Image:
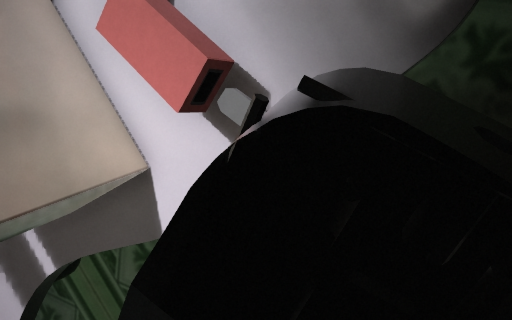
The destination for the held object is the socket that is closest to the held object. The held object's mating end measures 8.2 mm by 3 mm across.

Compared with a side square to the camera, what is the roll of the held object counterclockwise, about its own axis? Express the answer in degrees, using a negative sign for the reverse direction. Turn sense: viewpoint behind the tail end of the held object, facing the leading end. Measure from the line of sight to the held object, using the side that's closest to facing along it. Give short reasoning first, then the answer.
Across its leading end, its midline runs from (217,104) to (227,85)
Square to the camera, that would run from (215,103) to (228,86)
So it's rolled about 18° counterclockwise
Answer: 18
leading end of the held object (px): (222,95)
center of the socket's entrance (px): (206,87)
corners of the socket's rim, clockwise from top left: (208,71), (220,73), (204,101), (192,101)
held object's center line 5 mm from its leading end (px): (234,104)
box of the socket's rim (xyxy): [192, 71, 220, 101]
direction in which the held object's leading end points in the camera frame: [-0.75, -0.59, 0.31]
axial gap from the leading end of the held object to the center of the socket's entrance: 5.9 mm
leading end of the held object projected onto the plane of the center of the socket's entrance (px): (210,83)
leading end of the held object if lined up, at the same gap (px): (218,99)
